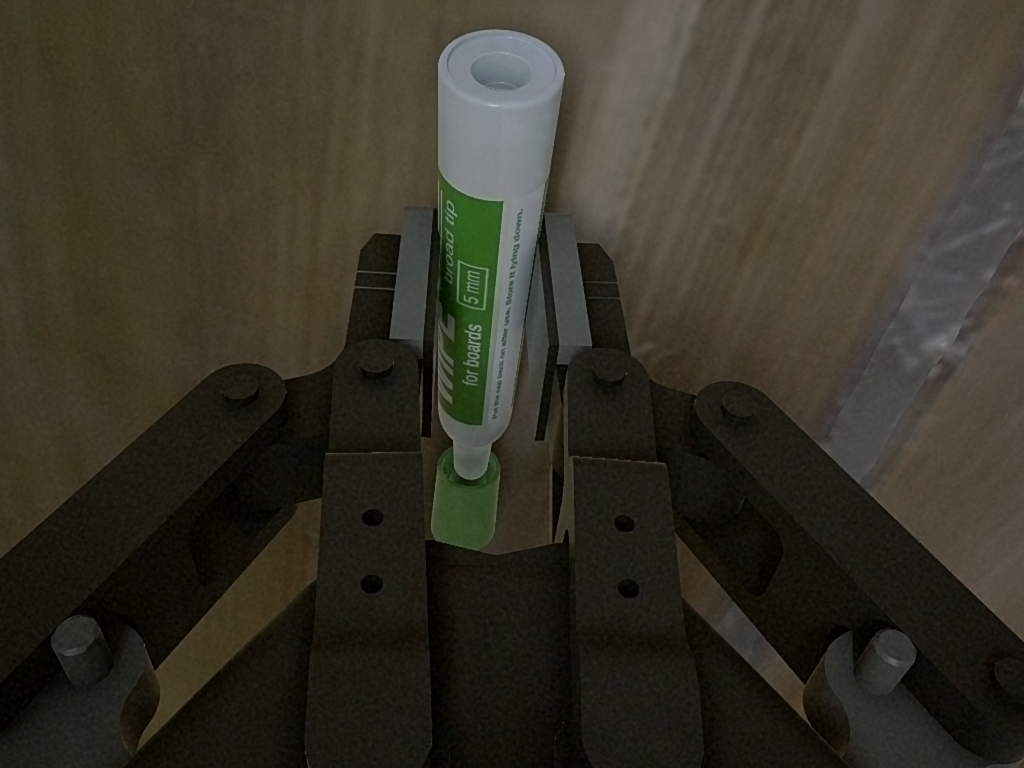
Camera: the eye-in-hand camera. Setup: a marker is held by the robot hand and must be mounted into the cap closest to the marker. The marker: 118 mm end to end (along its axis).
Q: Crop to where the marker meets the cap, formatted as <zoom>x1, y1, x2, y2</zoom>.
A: <zoom>360, 350, 580, 570</zoom>
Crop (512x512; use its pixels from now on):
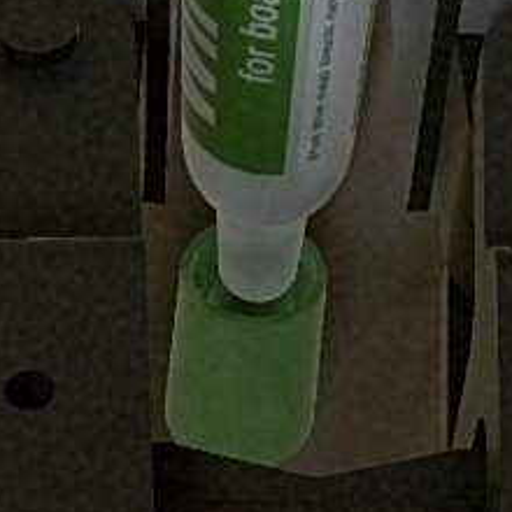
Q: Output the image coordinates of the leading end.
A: (246, 303)
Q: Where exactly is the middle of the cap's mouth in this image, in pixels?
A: (254, 269)
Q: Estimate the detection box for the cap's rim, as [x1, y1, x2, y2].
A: [191, 224, 316, 317]
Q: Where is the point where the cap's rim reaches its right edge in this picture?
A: (316, 275)
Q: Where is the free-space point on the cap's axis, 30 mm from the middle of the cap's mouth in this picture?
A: (275, 60)
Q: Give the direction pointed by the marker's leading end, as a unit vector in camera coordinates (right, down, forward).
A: [-0.08, 0.59, 0.80]
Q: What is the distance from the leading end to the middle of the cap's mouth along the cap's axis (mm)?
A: 0.5
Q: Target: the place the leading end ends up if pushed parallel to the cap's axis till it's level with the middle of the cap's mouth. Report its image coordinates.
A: (245, 307)
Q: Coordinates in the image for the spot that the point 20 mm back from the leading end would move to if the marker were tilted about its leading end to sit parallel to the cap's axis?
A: (259, 168)
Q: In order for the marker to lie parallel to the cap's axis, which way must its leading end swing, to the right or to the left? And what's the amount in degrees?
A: 1 degree left
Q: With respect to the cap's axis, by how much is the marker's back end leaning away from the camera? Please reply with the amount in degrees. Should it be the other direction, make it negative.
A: -12
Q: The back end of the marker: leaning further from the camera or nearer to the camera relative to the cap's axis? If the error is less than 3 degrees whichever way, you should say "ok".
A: Nearer
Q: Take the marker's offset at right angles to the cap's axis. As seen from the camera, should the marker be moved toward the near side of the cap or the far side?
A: far
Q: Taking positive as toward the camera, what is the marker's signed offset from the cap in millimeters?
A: +5.5 mm
